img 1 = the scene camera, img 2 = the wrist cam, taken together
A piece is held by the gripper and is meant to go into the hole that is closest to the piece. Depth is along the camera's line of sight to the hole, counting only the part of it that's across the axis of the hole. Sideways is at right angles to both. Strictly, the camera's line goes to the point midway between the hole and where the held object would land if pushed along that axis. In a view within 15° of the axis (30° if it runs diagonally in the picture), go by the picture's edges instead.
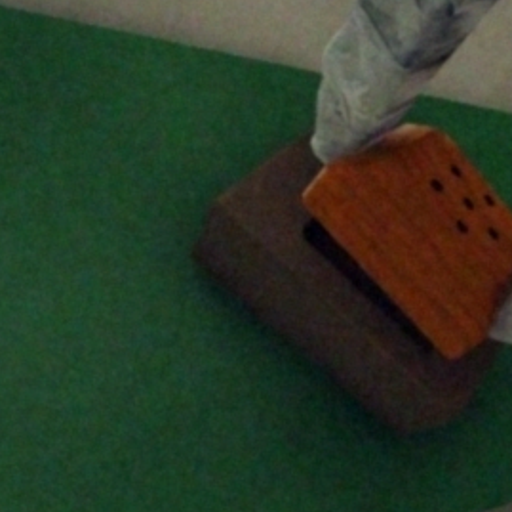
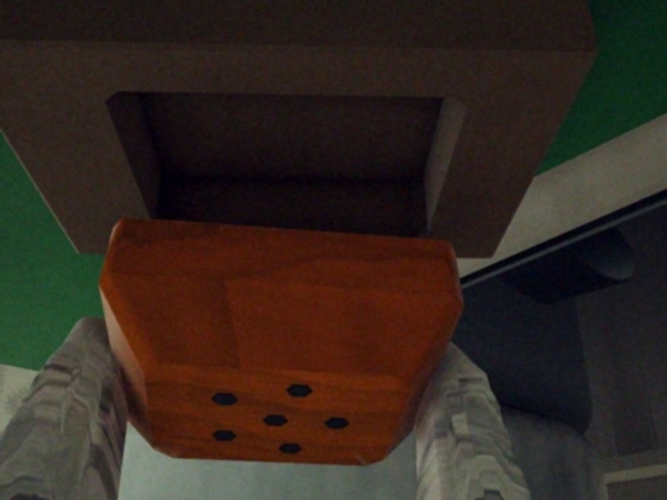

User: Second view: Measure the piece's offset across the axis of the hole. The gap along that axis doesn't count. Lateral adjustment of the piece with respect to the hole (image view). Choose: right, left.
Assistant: Right

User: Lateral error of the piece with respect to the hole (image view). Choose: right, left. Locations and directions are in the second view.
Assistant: Left

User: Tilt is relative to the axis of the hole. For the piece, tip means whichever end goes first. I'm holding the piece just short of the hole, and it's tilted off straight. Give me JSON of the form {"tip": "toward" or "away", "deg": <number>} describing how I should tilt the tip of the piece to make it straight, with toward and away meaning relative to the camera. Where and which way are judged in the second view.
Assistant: {"tip": "toward", "deg": 15.1}

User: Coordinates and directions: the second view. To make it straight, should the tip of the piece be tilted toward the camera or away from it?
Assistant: The tip should be tilted 15.1° toward the camera.

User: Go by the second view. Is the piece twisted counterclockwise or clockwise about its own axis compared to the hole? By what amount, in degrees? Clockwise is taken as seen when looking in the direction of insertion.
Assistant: clockwise, 5.0°

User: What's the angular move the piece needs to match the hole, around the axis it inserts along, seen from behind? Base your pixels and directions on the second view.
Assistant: 5.0 degrees counterclockwise

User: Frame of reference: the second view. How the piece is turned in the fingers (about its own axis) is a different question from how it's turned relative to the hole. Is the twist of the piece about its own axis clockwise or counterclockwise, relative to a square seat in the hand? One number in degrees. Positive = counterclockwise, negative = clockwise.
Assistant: -1.5

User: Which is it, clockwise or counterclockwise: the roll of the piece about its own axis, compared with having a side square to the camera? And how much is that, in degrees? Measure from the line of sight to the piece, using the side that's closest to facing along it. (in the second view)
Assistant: clockwise, 2.0°

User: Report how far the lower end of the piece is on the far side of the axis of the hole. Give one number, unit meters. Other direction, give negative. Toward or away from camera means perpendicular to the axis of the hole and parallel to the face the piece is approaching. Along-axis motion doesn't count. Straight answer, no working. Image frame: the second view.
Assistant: 0.0105
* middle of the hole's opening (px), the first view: x=411, y=254
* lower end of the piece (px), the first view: x=413, y=252
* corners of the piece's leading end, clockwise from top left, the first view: x=295, y=204, x=385, y=153, x=501, y=288, x=446, y=364
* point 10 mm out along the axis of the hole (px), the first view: x=429, y=238
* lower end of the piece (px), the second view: x=280, y=303
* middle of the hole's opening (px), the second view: x=290, y=176
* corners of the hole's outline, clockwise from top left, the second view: x=100, y=90, x=470, y=97, x=426, y=238, x=156, y=234
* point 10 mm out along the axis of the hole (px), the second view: x=288, y=238
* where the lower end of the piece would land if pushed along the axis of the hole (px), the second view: x=283, y=212
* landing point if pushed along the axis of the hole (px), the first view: x=384, y=276

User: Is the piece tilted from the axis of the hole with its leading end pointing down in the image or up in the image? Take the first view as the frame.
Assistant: down
